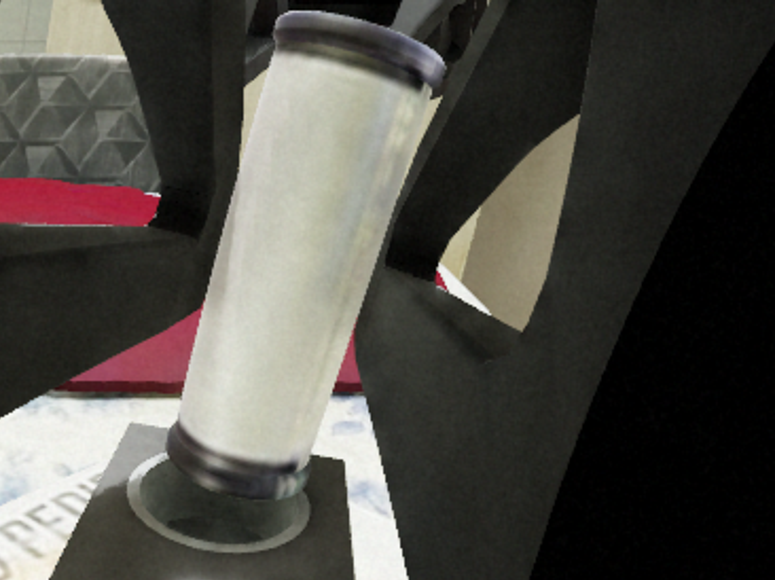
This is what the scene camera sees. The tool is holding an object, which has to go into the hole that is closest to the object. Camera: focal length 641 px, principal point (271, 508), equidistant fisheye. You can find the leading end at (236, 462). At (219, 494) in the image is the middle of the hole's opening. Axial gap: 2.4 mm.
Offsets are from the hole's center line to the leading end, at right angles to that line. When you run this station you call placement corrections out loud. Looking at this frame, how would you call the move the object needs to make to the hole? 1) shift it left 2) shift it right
1
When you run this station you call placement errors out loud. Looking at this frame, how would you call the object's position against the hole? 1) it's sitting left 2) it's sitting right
2
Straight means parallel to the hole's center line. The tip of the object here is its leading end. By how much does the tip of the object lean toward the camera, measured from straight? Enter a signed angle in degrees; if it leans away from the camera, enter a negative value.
3°
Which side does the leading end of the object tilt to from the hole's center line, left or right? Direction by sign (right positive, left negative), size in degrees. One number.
-5
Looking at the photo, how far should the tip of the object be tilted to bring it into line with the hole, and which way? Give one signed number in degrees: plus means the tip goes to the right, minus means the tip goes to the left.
5°
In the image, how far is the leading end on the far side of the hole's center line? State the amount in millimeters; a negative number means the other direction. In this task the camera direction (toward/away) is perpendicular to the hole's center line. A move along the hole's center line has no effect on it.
5.2
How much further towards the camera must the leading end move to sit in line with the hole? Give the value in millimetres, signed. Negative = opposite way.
5.2
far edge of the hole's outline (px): (226, 455)
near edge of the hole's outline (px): (210, 542)
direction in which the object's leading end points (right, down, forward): [-0.27, 0.82, 0.50]
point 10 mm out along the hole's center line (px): (229, 430)
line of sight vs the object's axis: 63 degrees
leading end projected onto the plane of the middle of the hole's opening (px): (234, 476)
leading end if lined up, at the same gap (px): (221, 479)
